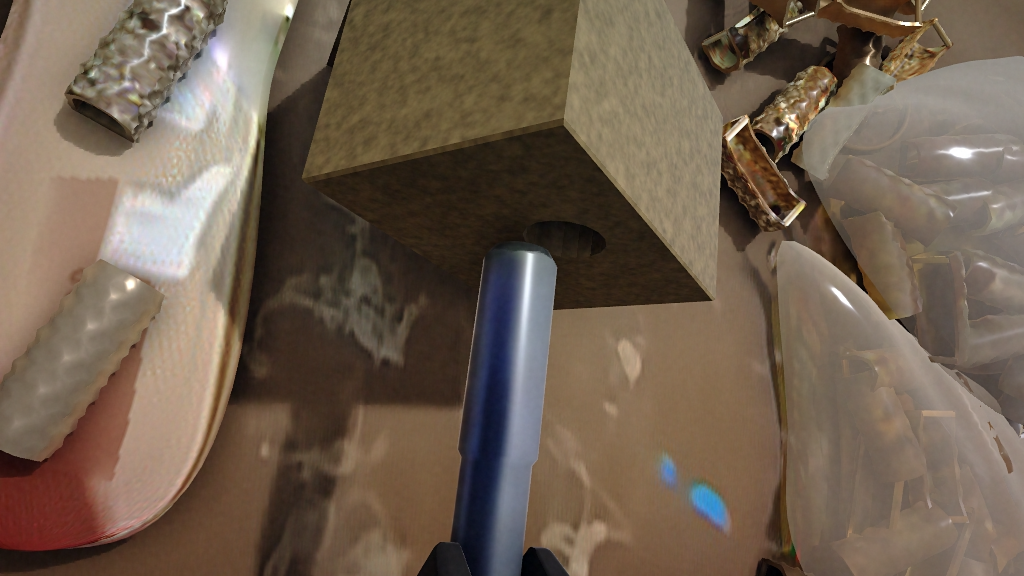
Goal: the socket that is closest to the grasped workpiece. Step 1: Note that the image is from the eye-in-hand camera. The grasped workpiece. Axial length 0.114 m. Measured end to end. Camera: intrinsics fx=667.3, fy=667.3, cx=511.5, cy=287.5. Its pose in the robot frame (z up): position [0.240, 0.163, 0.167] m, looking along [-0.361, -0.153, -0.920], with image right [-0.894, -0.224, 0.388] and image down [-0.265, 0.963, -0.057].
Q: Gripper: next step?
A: Tilt the grasped workpiece's back end 6 deg nearer to the camera, pivoting on its leading end. Shift the grasped workpiece 7.0 mm to the right. Then slide it straight in.
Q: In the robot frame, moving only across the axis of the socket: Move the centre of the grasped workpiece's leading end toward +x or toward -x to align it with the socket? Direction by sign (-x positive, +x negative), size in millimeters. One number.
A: 6.6
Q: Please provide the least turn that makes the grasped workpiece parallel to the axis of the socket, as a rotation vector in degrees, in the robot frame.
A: [5, 1, -4]
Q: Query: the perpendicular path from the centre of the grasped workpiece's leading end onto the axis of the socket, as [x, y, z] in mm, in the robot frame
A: [-6.6, -0.5, 2.5]
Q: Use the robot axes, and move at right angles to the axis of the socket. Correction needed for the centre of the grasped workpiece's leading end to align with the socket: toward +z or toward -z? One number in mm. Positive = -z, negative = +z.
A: -2.5
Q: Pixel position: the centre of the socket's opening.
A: [564, 240]
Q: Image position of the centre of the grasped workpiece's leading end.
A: [522, 249]
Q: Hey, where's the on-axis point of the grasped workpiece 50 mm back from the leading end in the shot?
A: [485, 557]
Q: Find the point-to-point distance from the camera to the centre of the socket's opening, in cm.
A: 11.7 cm
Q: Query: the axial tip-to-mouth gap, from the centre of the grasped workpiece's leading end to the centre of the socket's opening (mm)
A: 3.1 mm
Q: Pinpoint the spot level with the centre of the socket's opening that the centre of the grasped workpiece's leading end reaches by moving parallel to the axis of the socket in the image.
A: [524, 233]
